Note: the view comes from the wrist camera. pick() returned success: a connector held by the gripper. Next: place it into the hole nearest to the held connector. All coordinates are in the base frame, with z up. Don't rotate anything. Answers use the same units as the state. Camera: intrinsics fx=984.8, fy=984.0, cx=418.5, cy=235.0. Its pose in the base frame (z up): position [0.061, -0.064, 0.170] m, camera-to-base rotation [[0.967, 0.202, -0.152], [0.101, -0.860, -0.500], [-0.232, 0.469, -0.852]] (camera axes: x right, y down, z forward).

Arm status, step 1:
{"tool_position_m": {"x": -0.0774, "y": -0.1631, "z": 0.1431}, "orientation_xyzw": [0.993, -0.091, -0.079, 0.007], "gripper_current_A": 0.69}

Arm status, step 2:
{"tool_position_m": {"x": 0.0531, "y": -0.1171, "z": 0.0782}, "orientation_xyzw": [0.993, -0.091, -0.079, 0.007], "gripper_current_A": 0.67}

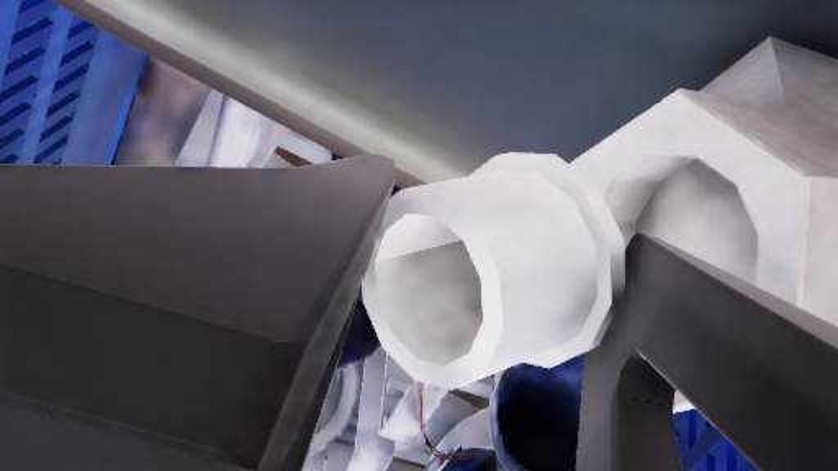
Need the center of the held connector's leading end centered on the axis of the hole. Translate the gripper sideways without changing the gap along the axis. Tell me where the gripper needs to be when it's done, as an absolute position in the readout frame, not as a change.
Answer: {"x": 0.0555, "y": -0.1157, "z": 0.0797}
